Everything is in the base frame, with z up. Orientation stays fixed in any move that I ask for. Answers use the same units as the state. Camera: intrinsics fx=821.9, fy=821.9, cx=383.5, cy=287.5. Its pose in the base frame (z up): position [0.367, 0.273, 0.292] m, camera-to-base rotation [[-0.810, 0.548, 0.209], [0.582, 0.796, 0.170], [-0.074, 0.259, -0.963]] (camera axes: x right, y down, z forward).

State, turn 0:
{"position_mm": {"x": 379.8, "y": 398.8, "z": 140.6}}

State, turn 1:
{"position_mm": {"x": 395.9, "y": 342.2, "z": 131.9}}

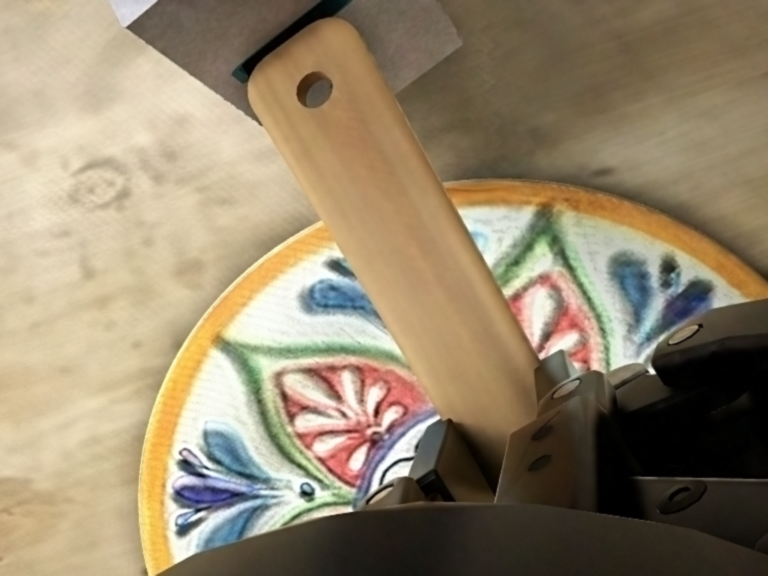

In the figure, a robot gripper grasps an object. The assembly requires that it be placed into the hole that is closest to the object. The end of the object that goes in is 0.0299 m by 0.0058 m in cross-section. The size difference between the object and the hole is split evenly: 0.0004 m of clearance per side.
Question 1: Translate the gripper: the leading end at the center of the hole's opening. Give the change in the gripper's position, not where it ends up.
{"x": -1.9, "y": -1.7, "z": -1.3}
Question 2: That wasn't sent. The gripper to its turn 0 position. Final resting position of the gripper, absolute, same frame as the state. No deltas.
{"x": 379.8, "y": 398.8, "z": 140.6}
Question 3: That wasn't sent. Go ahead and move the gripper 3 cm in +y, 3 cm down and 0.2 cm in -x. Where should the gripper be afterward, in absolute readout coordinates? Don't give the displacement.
{"x": 393.9, "y": 372.2, "z": 101.9}
